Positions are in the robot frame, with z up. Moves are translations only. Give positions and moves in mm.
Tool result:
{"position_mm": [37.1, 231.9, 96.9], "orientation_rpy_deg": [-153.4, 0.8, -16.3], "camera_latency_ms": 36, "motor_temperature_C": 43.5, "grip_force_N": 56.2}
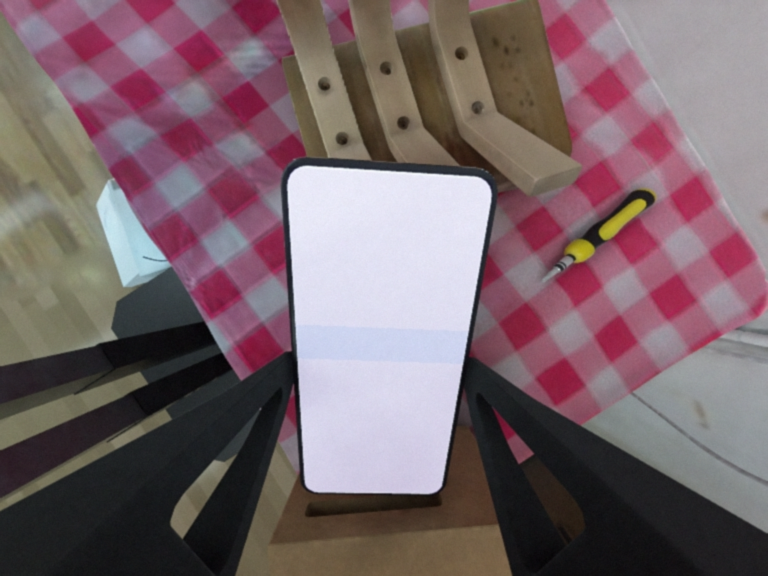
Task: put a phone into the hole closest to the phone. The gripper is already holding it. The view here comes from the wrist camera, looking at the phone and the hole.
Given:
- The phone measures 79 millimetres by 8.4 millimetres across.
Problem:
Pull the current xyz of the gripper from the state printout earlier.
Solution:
[37.1, 231.9, 96.9]
